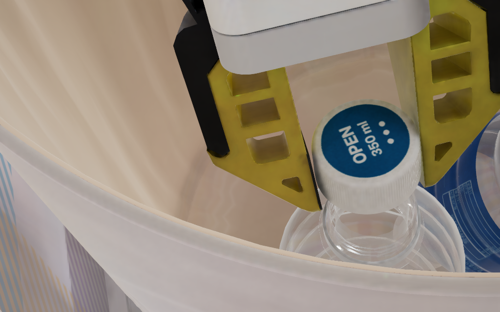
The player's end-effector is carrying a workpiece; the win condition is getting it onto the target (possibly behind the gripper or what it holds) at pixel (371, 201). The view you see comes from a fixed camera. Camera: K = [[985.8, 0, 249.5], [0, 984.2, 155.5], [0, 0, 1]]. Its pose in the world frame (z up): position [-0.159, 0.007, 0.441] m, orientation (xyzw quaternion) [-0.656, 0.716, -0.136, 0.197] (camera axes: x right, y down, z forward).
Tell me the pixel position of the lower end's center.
(367,168)
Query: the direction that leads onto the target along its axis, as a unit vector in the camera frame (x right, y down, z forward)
[0.10, 0.45, 0.89]
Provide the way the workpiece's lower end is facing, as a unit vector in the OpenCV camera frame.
[0.15, 0.54, 0.82]
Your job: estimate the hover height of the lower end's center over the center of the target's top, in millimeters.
13.1
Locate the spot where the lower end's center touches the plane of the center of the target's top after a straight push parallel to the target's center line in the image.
(367,188)
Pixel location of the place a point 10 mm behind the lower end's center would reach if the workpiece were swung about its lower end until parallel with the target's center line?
(367,153)
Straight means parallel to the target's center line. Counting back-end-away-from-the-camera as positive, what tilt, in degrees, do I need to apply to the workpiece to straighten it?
-6 degrees
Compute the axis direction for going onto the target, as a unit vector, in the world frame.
[0.00, 0.00, -1.00]
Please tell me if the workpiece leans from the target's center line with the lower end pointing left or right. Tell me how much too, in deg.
3° right
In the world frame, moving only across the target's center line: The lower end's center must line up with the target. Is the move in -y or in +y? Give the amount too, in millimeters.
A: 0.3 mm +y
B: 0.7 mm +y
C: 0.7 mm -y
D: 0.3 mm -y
C
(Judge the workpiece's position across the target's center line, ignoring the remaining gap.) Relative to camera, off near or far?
Far
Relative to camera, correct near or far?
Near
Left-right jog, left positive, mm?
-1.2 mm
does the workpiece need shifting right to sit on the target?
yes
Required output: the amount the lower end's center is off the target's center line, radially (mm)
4.4
